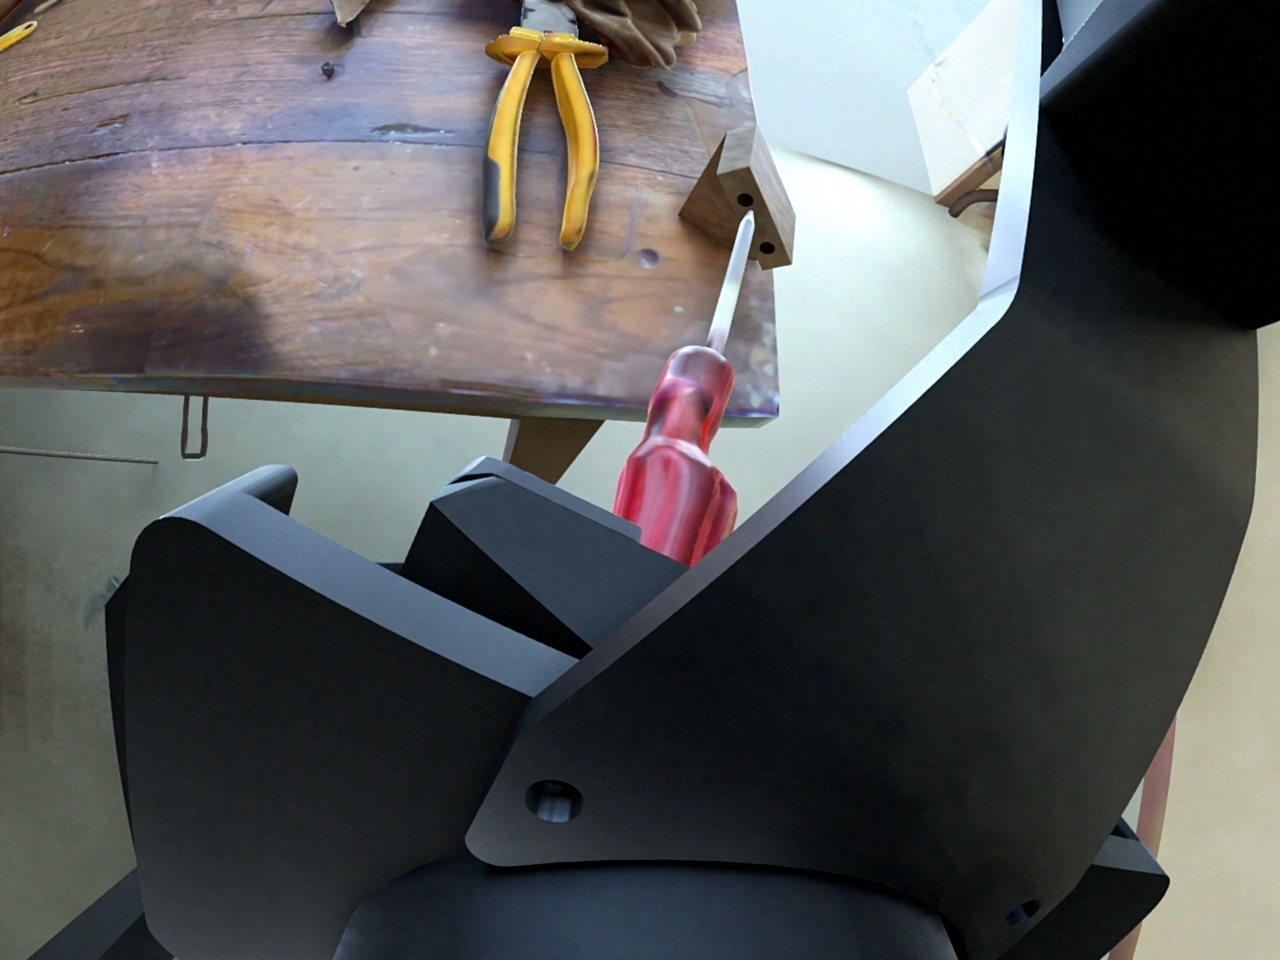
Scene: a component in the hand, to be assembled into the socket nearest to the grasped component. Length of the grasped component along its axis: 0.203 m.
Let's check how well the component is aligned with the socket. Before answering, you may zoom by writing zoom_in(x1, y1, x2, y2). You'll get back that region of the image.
zoom_in(700, 180, 800, 280)
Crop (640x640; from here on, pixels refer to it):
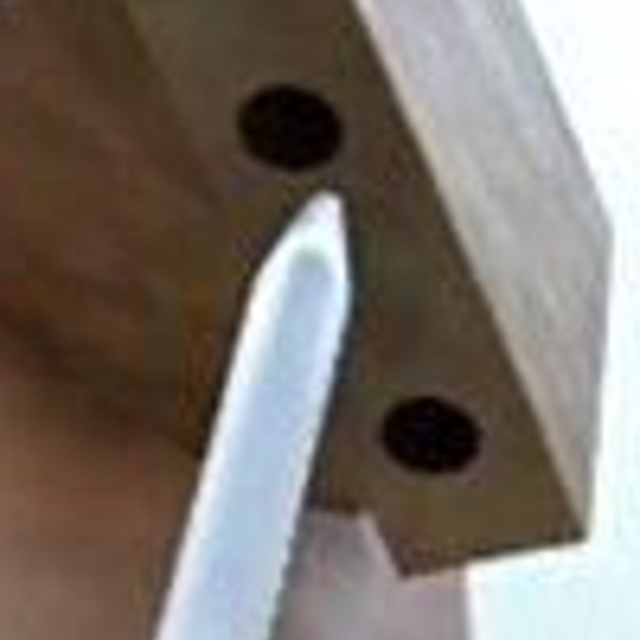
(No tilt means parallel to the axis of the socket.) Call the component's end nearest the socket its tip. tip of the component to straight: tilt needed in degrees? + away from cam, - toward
-7°
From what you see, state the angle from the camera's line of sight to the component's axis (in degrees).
28°
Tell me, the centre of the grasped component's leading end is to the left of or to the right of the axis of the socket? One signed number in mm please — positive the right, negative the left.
3.0
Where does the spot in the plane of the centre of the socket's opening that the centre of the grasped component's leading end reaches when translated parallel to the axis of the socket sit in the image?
(332, 167)
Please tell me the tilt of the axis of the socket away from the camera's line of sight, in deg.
34°
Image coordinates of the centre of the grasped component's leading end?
(325, 209)
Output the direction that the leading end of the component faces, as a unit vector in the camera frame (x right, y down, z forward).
[0.27, -0.77, 0.59]
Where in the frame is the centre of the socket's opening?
(289, 128)
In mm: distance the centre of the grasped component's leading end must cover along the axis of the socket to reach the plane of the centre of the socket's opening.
4.7 mm
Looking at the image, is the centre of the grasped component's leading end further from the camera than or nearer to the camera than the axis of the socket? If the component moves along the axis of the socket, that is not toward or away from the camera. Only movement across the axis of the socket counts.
Further
